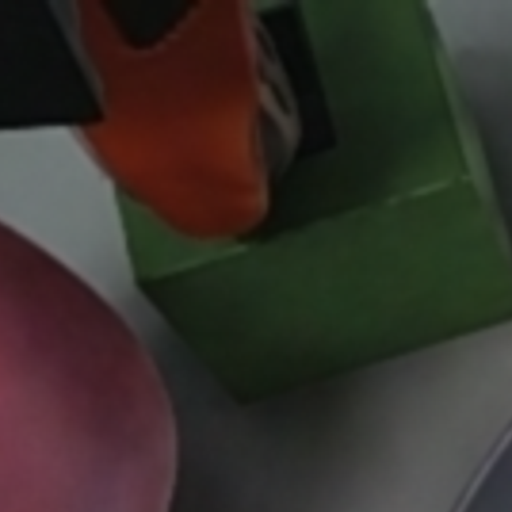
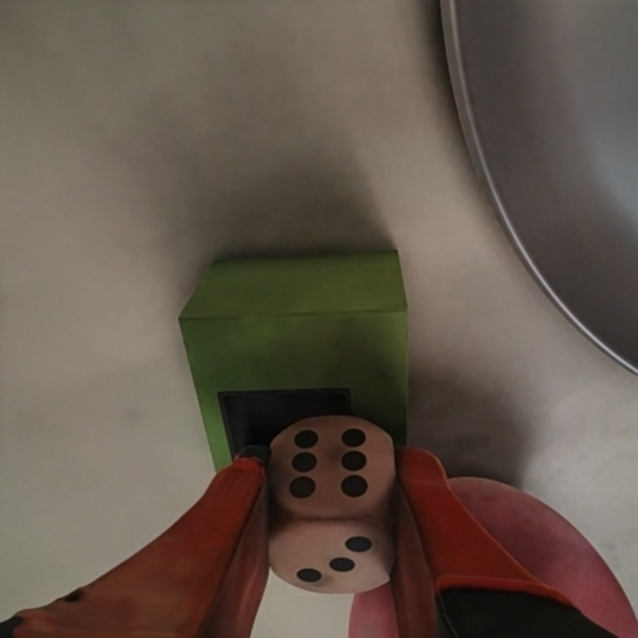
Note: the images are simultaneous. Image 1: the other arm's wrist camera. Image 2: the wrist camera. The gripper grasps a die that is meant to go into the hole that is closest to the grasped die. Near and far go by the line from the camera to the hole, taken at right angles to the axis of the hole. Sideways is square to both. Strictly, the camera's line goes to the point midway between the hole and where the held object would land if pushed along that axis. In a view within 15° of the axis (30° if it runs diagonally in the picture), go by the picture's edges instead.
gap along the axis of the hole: 3.4 mm
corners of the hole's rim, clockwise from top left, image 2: x=222, y=395, x=345, y=392, x=352, y=485, x=242, y=487
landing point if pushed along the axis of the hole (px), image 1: x=234, y=156
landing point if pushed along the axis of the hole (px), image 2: x=335, y=445
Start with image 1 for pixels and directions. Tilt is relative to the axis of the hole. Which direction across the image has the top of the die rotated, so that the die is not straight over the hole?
Left
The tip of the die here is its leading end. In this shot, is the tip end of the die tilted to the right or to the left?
It's tilted to the right.
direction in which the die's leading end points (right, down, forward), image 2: [0.04, -0.58, 0.81]
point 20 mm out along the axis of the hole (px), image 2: x=280, y=505
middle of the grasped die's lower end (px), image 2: x=335, y=454
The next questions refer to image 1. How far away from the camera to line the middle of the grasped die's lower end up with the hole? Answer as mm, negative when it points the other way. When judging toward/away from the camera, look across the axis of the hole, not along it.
10.8
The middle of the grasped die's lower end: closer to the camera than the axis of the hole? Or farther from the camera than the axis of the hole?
closer
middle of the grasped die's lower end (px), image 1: x=224, y=140
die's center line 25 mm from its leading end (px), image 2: x=333, y=549
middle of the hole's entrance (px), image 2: x=290, y=442
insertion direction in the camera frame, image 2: [0.07, -0.49, 0.87]
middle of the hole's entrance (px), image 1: x=227, y=100
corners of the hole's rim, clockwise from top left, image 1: x=126, y=59, x=292, y=6, x=329, y=143, x=159, y=197
